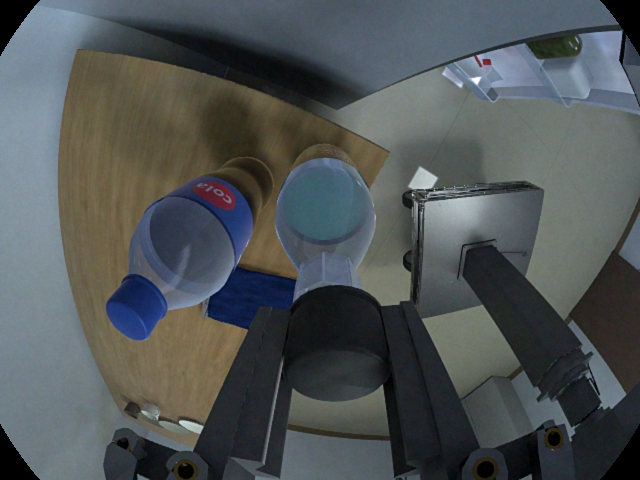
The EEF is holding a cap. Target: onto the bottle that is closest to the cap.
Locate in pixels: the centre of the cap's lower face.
(335, 323)
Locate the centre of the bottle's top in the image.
(327, 309)
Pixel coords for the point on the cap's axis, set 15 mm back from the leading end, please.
(336, 354)
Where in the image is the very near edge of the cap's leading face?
(334, 284)
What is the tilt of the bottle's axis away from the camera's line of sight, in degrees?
43
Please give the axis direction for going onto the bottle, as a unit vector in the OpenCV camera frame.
[0.01, -0.46, 0.89]
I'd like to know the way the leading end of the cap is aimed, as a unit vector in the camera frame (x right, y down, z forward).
[0.02, -0.45, 0.89]
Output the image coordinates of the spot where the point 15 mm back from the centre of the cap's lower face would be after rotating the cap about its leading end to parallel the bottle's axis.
(337, 354)
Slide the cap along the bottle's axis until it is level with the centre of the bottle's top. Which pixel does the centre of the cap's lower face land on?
(334, 306)
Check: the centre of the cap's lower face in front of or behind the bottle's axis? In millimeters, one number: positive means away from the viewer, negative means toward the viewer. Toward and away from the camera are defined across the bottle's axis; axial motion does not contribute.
-2
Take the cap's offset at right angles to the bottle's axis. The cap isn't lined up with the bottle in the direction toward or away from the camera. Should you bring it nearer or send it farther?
Farther
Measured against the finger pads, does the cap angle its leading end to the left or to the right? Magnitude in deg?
1° left
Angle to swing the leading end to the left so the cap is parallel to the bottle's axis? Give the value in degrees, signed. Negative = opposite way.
+1
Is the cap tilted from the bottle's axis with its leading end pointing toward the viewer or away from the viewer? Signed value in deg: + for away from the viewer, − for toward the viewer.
0
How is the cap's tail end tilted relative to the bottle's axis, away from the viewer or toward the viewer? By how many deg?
0°
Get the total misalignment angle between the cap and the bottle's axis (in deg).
1
